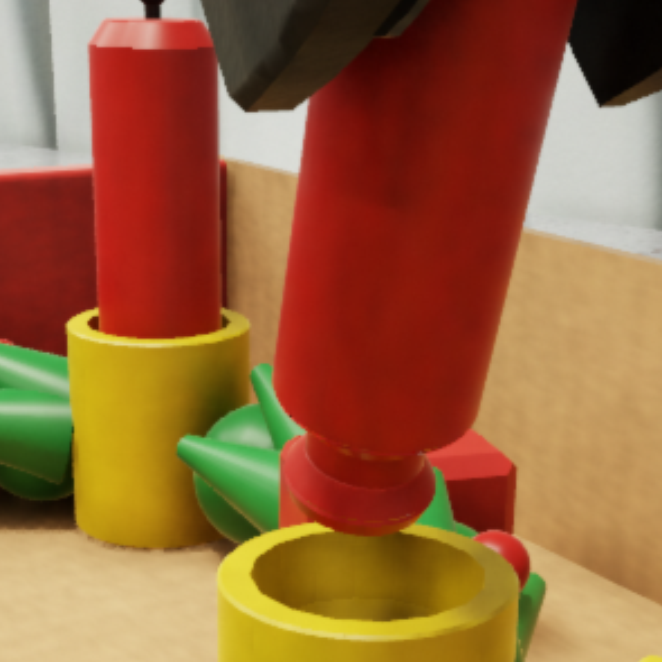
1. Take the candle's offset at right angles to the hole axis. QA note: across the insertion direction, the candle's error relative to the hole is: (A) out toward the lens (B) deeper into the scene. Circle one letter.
B

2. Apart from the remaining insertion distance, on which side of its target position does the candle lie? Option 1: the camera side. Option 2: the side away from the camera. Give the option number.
2

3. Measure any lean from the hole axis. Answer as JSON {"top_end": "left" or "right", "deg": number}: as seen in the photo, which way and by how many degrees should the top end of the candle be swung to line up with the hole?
{"top_end": "left", "deg": 7}

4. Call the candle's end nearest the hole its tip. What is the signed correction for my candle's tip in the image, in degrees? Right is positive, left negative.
7°

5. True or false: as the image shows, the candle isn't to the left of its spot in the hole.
False

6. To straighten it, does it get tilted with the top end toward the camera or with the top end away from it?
Top away

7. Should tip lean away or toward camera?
toward
